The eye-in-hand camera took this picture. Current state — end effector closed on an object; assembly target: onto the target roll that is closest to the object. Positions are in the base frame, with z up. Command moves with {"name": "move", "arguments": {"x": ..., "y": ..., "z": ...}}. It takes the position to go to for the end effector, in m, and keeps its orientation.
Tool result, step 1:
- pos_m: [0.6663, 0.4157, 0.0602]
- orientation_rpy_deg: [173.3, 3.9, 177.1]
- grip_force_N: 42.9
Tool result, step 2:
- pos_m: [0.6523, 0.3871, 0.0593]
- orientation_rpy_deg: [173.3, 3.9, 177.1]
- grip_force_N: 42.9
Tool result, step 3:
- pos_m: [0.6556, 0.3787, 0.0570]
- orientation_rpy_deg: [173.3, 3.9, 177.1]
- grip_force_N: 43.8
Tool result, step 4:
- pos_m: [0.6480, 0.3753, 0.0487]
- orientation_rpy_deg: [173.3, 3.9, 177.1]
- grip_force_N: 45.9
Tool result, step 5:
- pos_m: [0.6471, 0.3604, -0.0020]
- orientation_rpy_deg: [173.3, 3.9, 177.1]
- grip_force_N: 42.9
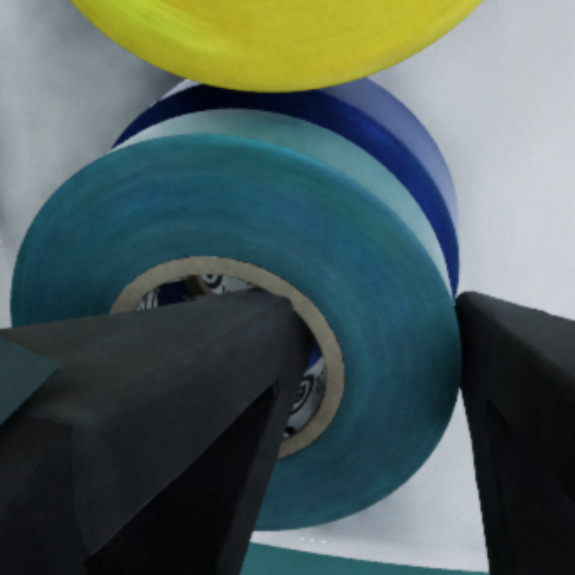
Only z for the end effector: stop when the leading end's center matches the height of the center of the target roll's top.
{"name": "move", "arguments": {"x": 0.6471, "y": 0.3604, "z": -0.0170}}
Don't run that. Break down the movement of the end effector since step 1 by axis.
[-0.0192, -0.0553, -0.0622]
